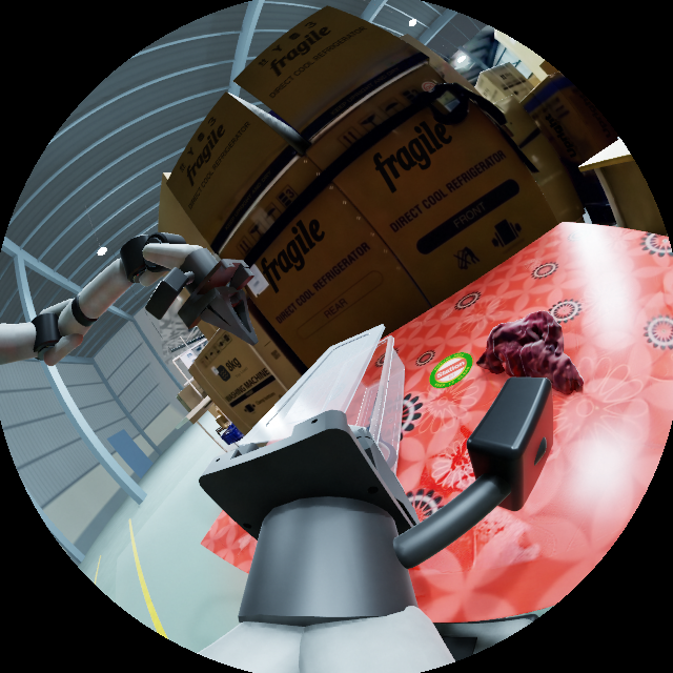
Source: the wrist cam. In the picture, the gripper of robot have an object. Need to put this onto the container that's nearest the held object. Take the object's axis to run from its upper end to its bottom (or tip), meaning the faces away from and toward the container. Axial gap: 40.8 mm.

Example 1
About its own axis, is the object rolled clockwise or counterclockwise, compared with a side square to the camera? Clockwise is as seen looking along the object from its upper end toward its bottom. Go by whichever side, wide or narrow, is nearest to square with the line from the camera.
clockwise
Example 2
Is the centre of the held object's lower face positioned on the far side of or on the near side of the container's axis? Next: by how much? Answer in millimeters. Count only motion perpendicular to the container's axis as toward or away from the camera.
Hard to tell from this view: probably between 11.0 mm to the near side and 5.0 mm to the far side. I'd look again from closer, or from another side.
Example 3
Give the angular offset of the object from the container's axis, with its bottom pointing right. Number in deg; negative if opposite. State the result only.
-11
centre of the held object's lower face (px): [331, 373]
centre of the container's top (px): [350, 395]
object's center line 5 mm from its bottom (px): [330, 370]
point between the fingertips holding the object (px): [329, 425]
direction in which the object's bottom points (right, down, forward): [0.47, 0.87, 0.14]
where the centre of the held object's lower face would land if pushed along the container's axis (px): [350, 395]
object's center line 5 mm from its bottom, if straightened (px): [329, 371]
